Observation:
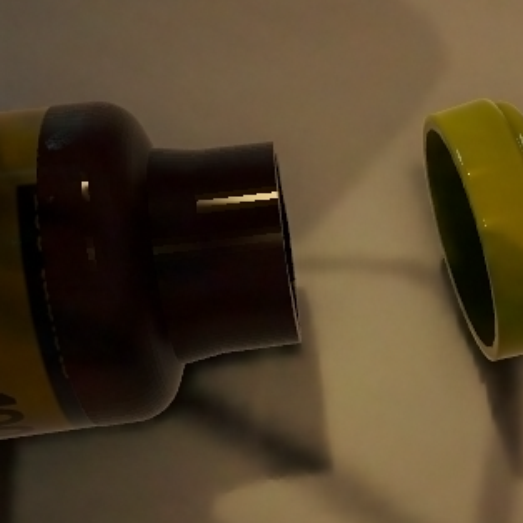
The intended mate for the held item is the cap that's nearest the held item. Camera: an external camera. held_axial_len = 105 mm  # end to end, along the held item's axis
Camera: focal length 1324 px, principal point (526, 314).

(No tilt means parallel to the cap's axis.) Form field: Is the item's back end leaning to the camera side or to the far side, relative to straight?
The back end leans 4° to the far side.
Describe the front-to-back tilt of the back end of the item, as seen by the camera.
Leaning away from the camera
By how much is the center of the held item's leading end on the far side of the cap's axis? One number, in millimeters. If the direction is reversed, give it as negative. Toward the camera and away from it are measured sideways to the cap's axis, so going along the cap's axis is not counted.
2.2
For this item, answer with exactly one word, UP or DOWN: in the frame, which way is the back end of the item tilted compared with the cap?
UP
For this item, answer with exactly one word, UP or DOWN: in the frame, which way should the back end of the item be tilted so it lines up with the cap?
DOWN
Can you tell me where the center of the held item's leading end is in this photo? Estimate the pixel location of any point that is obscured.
(287, 242)
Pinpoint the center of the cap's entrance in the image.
(458, 239)
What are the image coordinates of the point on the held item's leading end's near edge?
(283, 240)
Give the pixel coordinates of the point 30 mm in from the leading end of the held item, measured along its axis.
(87, 266)
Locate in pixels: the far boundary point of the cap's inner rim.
(442, 242)
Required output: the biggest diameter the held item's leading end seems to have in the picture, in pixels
203 px
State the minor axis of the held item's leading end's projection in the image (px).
8 px
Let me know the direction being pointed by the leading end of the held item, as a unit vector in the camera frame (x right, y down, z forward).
[0.98, -0.13, 0.13]
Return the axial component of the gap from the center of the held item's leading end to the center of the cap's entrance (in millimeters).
25.6 mm
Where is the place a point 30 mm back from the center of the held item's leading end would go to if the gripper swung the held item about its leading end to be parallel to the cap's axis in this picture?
(91, 294)
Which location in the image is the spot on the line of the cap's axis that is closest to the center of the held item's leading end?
(299, 282)
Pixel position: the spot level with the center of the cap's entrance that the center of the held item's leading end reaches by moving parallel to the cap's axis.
(445, 200)
